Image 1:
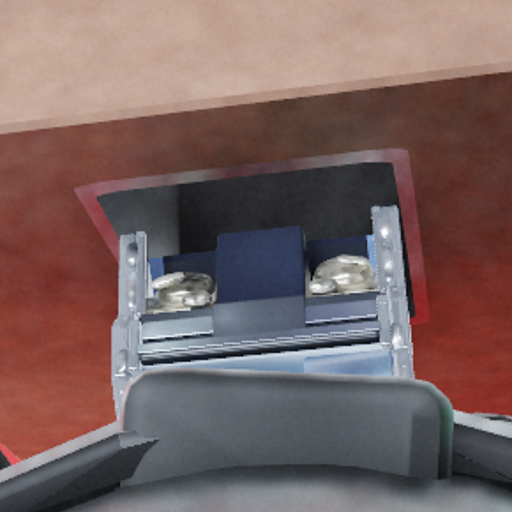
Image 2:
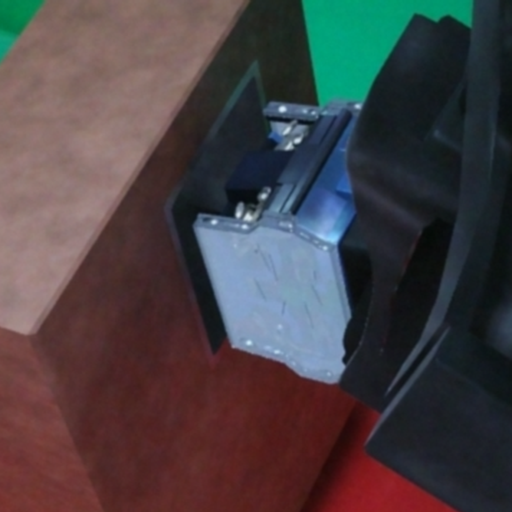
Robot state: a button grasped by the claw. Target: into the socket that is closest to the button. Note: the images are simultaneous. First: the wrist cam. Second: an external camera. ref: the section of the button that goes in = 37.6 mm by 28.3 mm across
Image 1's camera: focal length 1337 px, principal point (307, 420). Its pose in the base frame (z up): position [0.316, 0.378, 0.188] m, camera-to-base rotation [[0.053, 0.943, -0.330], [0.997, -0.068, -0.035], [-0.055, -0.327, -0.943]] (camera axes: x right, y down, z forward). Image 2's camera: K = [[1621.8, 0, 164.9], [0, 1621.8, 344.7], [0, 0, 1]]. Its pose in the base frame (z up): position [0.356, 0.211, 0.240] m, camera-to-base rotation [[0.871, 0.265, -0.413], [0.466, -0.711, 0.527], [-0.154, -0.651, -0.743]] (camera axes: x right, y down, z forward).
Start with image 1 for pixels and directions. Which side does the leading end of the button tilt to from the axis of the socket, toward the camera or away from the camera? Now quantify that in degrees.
away, 4 deg

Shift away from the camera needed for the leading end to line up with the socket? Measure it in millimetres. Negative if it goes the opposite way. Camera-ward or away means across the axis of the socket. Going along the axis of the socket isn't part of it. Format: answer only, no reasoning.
-0.5

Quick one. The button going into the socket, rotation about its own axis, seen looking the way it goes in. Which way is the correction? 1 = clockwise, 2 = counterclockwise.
2

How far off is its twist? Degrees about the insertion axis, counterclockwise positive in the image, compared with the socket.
-2
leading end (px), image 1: (276, 287)
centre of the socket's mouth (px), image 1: (273, 263)
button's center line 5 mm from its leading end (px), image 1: (278, 328)
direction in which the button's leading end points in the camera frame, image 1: [-0.06, -0.92, 0.39]
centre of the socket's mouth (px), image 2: (233, 220)
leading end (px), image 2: (249, 225)
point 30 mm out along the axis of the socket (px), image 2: (404, 265)
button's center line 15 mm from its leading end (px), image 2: (333, 243)
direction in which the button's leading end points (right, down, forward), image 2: [-0.86, -0.22, 0.45]
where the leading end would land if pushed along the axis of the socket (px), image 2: (234, 221)
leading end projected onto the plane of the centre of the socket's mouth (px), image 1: (275, 265)

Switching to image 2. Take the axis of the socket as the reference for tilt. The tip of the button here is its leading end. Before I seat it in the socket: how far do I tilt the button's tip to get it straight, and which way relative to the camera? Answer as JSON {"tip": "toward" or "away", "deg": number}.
{"tip": "toward", "deg": 2}
